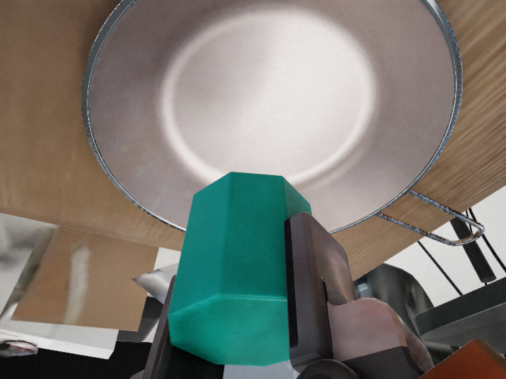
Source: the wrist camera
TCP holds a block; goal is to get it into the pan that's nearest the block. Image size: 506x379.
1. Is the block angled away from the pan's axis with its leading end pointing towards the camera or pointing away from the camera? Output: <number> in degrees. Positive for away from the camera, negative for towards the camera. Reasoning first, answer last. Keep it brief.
Leading end at x=250, y=215
30 mm back along its center line: x=248, y=296
If it were straight, that would be at x=252, y=302
The difference has a component of 5.5 px towards the camera
At about 1.51 px/mm, that's 5.5 / 1.51 = 3.6 mm
Its tail end leans asin(3.6 / 30) = 7° that way, so its leading end points away from the camera
Answer: +7
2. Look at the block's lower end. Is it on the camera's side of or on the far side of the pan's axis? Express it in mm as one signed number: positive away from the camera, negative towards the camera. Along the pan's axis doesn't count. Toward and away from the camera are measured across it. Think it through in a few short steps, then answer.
Leading end at x=250, y=215, pan at x=269, y=152
Gap along the axis ≈ 28.9 mm
Pushed straight in, it lands at x=248, y=156
Its miss has a component of 3.4 px away from the camera
Scale that way ≈ 1.89 px/mm
Offset = 3.4 / 1.89 = 1.8 mm
Answer: +1.8
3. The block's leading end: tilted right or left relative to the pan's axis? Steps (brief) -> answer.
Leading end at x=250, y=215
30 mm back along its center line: x=248, y=296
If it were straight, that would be at x=252, y=302
The difference has a component of 3.2 px left
At about 3.69 px/mm, that's 3.2 / 3.69 = 0.9 mm
Its tail end leans asin(0.9 / 30) = 2° that way, so its leading end points right
Answer: right
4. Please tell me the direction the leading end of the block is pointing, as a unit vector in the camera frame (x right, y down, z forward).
[0.01, -0.66, 0.75]
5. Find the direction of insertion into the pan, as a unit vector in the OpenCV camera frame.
[-0.03, -0.75, 0.66]
